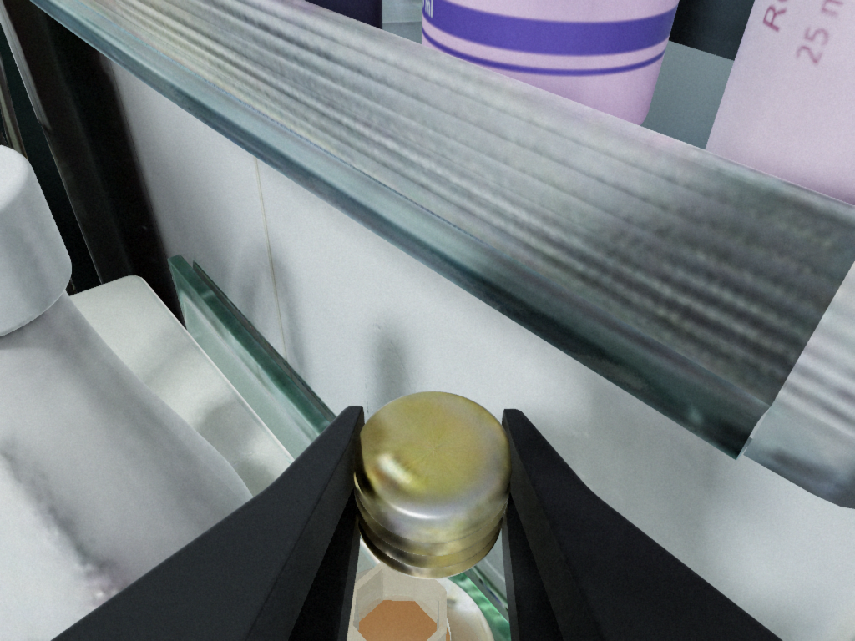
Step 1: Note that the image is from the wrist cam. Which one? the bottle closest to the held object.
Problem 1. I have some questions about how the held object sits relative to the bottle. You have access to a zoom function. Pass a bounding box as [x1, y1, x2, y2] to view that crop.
[310, 351, 600, 641]
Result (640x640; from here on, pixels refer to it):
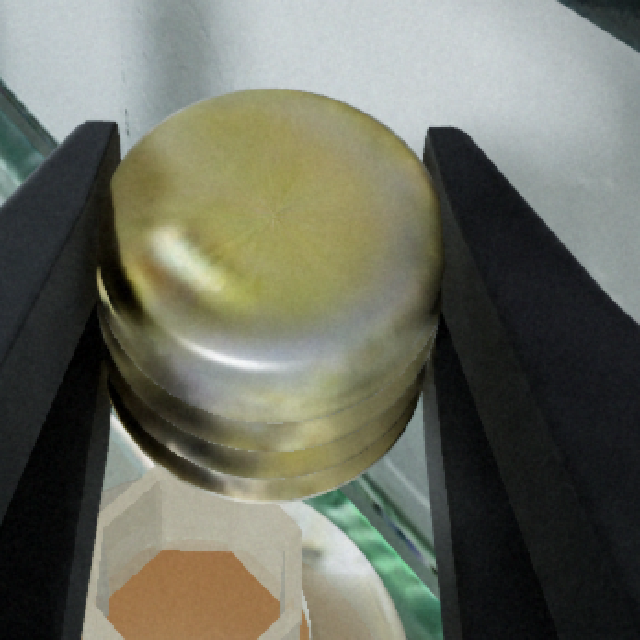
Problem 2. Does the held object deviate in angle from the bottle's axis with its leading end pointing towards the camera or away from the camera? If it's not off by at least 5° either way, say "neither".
neither
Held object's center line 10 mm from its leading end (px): [267, 275]
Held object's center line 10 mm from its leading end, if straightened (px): [268, 267]
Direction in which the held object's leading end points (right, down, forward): [-0.02, 0.71, 0.70]
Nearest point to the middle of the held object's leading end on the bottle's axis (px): [192, 408]
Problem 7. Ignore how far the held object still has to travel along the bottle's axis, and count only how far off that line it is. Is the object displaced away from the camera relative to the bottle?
Yes
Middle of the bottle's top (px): [192, 568]
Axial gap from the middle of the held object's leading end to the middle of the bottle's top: 27 mm
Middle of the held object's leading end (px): [264, 342]
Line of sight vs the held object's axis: 29°
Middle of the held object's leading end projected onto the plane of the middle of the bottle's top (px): [253, 505]
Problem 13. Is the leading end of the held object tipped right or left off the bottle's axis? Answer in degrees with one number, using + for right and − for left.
+1
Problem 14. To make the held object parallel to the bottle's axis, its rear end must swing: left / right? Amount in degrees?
1° right
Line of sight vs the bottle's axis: 25°
